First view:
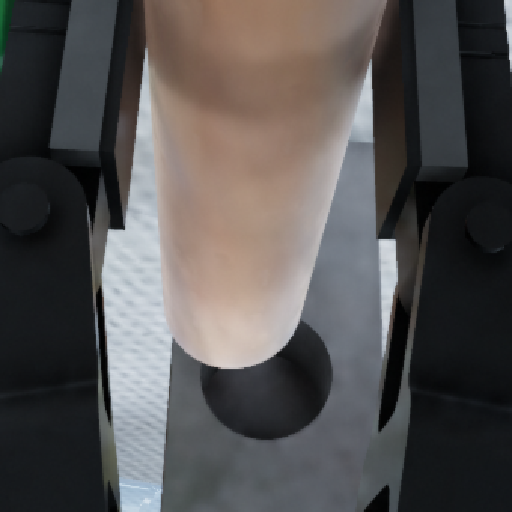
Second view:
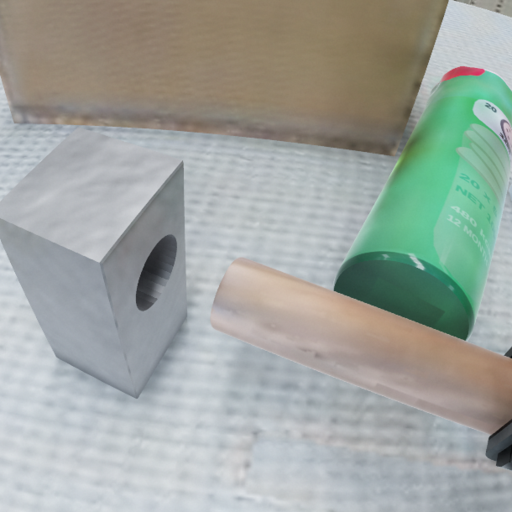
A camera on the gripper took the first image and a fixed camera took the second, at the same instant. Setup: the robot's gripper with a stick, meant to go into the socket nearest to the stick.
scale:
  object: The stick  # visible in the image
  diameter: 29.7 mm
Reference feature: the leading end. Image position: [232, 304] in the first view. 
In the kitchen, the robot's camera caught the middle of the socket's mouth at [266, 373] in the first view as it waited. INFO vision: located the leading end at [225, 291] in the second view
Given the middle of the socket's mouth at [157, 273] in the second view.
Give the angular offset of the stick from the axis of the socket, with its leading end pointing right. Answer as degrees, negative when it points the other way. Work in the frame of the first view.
-0.4
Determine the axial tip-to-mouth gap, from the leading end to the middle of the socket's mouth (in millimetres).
24.1
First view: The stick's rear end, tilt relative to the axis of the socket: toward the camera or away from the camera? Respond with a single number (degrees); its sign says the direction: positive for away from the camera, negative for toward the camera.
-1.5
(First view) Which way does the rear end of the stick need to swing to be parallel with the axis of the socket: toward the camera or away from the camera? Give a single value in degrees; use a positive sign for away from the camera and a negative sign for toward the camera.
1.5
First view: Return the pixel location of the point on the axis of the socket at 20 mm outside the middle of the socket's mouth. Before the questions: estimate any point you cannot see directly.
[271, 346]
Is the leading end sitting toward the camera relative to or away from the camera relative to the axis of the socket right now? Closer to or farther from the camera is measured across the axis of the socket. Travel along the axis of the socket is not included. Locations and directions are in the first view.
away
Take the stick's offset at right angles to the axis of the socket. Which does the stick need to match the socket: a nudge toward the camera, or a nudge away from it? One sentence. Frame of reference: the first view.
It needs a nudge toward the camera.
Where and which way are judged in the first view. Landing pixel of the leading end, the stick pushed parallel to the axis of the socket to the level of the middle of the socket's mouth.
[229, 338]
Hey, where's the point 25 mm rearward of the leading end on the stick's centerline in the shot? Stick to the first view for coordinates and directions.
[236, 265]
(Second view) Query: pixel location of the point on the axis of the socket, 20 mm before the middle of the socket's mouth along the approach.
[205, 293]
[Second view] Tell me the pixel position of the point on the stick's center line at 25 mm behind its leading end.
[286, 315]
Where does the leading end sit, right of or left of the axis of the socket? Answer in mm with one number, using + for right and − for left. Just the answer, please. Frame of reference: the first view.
-9.6
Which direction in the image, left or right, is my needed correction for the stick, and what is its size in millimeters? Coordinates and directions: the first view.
Right, 9.6 mm
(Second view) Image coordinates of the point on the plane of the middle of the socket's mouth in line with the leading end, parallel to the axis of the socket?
[169, 269]
